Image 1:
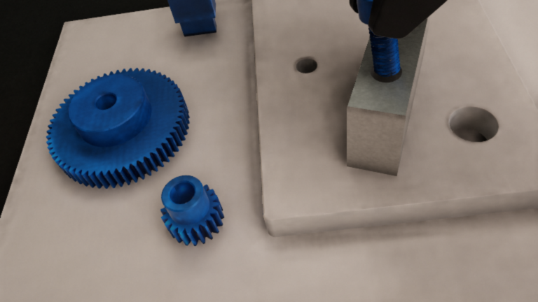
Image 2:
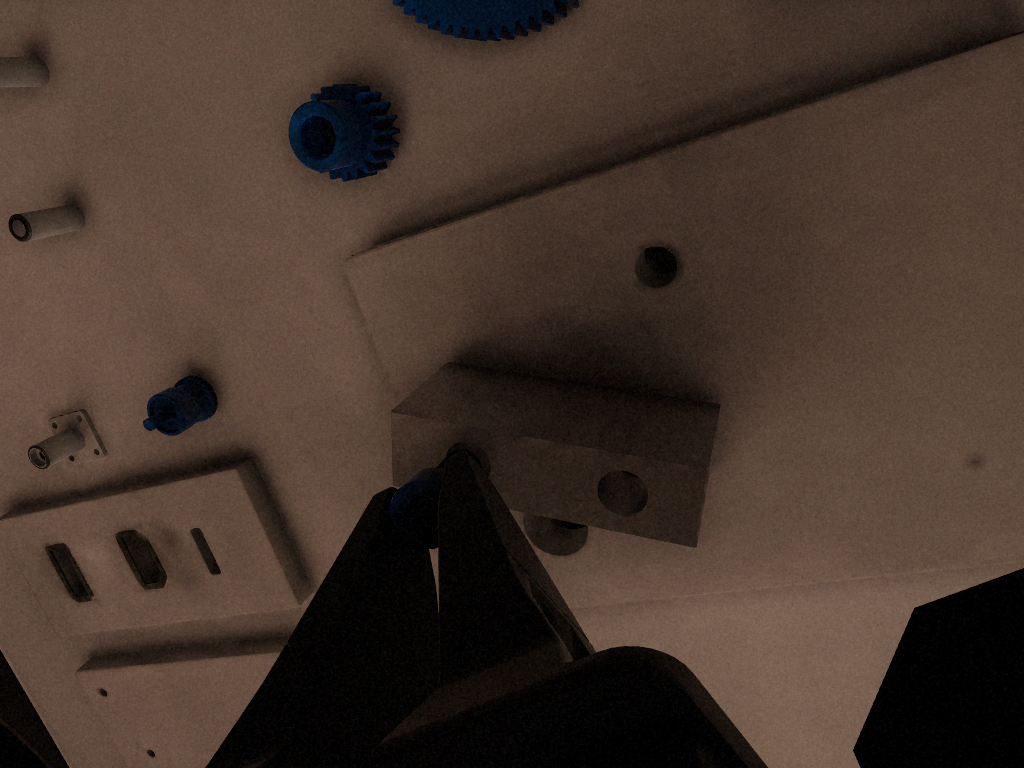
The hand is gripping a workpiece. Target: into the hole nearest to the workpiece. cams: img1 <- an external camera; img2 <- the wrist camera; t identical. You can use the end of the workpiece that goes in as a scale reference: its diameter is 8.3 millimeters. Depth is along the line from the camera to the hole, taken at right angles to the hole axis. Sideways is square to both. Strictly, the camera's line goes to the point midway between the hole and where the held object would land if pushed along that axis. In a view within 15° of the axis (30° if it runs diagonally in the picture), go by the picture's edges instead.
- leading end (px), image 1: (387, 69)
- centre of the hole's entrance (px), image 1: (386, 71)
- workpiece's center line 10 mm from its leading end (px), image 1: (384, 43)
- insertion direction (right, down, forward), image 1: [0.13, 0.60, 0.79]
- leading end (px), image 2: (463, 467)
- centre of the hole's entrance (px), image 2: (467, 463)
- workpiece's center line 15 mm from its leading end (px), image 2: (443, 490)
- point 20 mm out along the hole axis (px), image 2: (430, 510)
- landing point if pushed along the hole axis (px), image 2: (465, 464)
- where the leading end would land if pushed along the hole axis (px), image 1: (386, 72)

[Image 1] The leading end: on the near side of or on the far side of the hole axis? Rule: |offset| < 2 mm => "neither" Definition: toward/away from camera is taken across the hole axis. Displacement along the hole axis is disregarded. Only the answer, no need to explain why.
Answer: neither

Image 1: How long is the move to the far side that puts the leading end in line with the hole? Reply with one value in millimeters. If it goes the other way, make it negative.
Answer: +0.6

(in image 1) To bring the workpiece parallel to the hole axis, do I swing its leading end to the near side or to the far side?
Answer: far side

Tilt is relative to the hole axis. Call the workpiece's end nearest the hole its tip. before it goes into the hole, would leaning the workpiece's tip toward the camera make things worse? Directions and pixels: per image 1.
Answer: yes

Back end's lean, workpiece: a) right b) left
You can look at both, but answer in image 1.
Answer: b
